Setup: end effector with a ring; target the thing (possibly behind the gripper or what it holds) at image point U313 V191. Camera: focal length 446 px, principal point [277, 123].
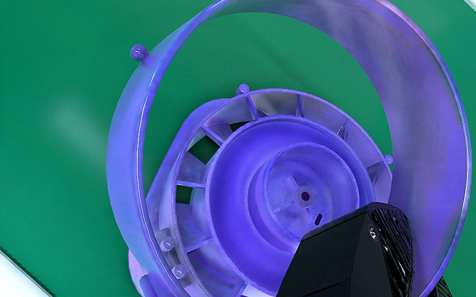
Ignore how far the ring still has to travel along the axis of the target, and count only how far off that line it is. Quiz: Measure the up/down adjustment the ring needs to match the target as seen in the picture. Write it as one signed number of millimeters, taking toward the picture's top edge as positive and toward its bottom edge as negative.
-5 mm

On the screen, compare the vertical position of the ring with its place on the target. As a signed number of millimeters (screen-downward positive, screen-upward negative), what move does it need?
+5 mm

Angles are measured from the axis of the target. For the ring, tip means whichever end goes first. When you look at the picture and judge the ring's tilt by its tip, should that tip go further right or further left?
The tip should go further right.

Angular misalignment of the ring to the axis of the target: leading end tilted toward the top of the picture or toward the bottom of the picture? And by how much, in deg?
18 deg up

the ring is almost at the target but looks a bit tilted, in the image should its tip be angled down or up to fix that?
its tip should be angled down.
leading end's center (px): [270, 159]
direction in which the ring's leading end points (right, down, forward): [-0.40, 0.06, 0.91]
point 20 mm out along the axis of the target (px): [334, 180]
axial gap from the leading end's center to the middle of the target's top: 22 mm
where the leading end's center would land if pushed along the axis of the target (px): [253, 174]
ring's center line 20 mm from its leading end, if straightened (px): [290, 142]
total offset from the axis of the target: 31 mm
